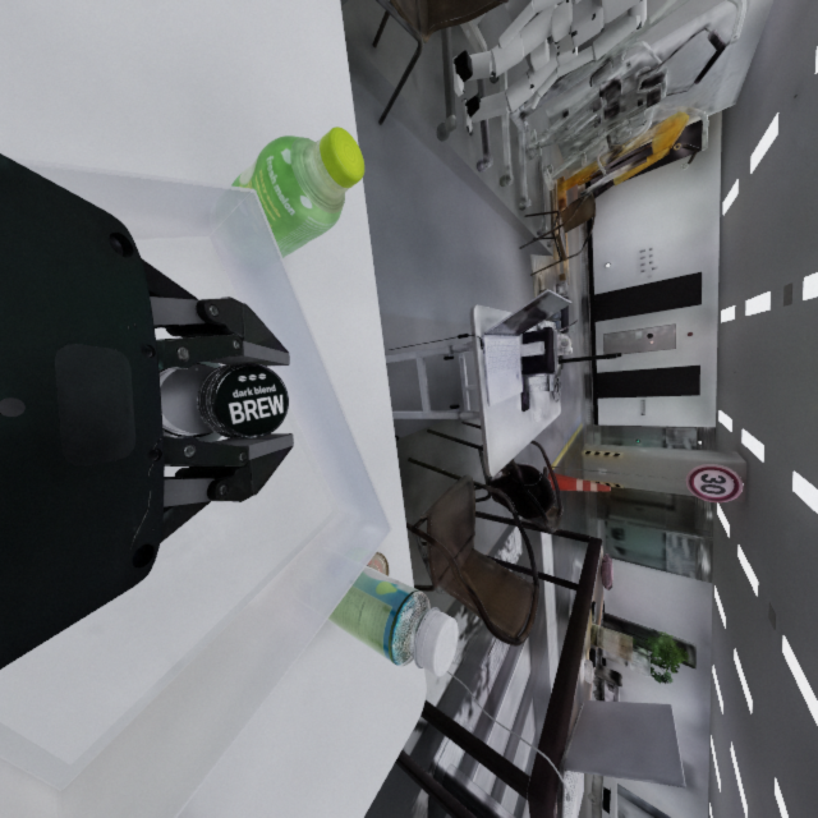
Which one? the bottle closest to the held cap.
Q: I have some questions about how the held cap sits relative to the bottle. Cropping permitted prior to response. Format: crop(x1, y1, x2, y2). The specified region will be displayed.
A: crop(100, 260, 340, 500)
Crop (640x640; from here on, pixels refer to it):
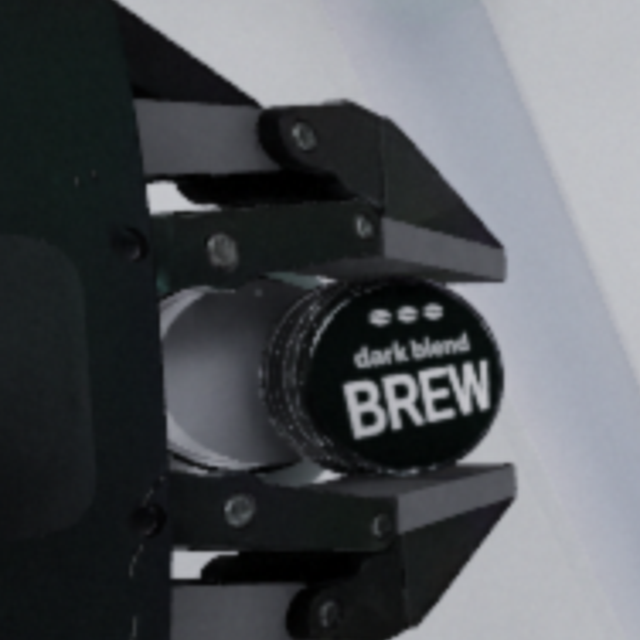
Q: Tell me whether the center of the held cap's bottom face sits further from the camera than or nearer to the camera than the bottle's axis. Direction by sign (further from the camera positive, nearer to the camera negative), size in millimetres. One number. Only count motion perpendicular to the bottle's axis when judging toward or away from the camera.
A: 14.9
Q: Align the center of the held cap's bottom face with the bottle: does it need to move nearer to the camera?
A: yes
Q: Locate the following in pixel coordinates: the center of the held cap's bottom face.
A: (369, 377)
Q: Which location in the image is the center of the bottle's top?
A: (274, 372)
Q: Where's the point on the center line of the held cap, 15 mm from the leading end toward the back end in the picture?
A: (407, 376)
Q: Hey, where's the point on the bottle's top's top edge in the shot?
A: (262, 279)
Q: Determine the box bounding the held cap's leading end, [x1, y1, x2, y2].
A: [255, 280, 462, 474]
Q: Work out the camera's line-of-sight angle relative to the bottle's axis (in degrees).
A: 18°
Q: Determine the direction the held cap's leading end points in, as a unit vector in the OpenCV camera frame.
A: [-0.81, 0.00, 0.59]
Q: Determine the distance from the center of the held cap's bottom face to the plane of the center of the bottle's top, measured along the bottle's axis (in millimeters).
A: 3.0 mm
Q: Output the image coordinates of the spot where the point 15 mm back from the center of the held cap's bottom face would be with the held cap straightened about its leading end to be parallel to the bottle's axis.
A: (405, 375)
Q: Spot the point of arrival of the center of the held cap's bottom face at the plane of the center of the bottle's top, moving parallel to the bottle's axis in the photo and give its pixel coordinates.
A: (362, 378)
